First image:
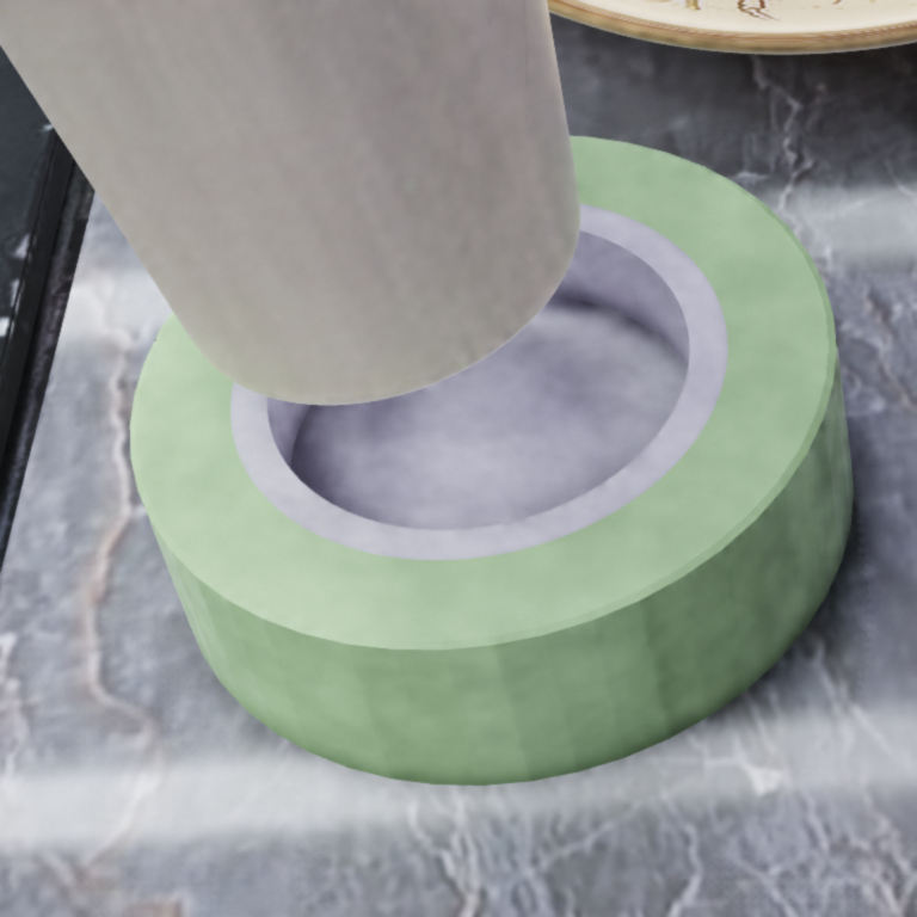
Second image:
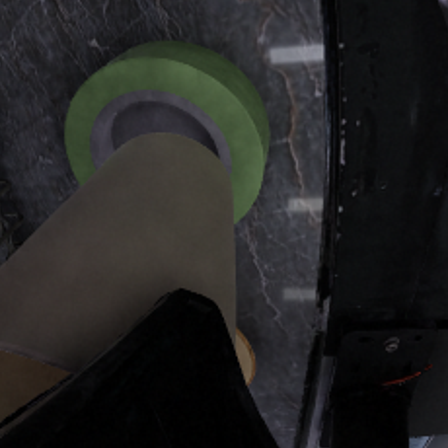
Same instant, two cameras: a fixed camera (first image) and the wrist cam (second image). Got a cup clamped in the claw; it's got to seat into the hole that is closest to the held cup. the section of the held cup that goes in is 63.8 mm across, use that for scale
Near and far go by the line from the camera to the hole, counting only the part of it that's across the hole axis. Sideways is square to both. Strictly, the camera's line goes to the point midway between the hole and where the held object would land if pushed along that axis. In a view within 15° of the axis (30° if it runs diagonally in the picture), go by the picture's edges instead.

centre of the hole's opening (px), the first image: (476, 368)
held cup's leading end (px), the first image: (384, 265)
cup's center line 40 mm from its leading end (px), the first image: (304, 56)
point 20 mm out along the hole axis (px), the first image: (452, 272)
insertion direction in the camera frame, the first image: [0.18, 0.68, 0.71]
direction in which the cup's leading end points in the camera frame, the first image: [0.26, 0.67, 0.69]
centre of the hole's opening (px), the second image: (157, 159)
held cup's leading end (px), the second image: (168, 187)
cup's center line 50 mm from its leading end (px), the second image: (140, 258)
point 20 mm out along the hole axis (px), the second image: (144, 180)
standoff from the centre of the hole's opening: 18.0 mm
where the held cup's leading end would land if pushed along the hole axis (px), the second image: (179, 168)
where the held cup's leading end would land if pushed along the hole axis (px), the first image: (408, 350)
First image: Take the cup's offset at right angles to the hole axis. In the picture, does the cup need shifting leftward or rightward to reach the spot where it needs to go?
It needs shifting rightward.
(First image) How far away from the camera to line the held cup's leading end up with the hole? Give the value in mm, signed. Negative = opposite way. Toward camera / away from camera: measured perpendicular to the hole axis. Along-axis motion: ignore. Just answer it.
-7.6
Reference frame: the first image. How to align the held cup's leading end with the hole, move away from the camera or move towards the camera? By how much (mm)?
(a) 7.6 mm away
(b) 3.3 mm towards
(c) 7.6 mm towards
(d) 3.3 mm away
c
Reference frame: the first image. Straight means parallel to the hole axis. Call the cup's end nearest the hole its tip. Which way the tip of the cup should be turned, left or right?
It should be turned to the left.
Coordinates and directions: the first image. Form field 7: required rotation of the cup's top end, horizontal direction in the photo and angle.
Right, 5°
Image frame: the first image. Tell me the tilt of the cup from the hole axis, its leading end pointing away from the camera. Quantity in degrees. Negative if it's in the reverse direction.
-2
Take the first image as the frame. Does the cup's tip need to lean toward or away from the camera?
It needs to lean away from the camera.
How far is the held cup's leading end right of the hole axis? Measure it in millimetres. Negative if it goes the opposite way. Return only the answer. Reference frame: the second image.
11.8
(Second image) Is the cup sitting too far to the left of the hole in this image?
No
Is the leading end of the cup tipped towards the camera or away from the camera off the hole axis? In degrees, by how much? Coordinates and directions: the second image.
away, 2 degrees
